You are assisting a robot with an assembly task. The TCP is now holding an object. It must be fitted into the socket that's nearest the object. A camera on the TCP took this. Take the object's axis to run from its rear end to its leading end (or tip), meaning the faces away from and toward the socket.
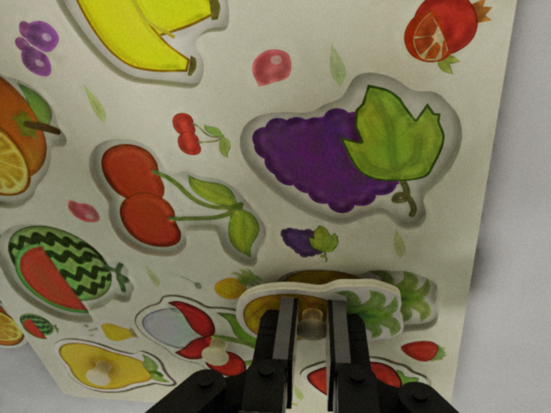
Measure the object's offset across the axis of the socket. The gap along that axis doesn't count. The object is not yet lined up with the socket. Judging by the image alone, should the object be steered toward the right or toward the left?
Toward the right
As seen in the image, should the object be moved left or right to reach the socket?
Right
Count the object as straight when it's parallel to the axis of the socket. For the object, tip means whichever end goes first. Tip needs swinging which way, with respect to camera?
Away from the camera.
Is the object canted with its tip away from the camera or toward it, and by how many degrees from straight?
Tip toward the camera, 2°
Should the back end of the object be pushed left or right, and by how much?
Left, 4°
